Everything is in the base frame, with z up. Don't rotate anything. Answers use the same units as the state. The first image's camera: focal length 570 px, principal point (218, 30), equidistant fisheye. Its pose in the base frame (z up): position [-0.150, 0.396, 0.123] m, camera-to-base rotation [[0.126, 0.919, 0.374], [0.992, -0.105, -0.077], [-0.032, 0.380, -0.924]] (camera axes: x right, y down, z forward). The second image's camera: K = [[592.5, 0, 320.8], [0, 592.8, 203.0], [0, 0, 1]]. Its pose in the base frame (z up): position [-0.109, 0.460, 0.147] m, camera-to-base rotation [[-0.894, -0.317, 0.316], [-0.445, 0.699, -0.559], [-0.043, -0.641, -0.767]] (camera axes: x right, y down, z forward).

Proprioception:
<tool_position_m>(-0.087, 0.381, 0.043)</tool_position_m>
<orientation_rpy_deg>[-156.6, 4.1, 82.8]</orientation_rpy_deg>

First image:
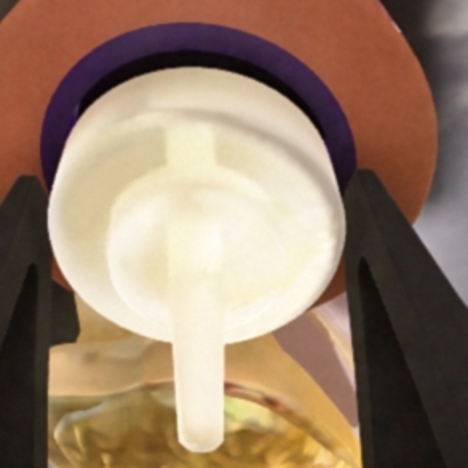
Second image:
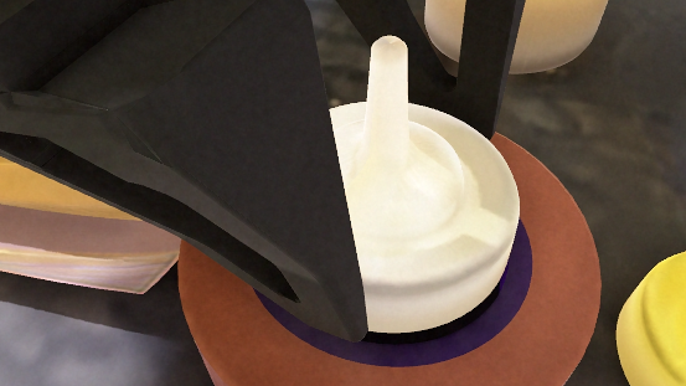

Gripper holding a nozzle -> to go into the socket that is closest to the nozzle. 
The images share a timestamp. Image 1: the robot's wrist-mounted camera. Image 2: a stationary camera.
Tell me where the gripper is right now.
(-0.087, 0.381, 0.043)

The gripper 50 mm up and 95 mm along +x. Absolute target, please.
(0.008, 0.381, 0.093)
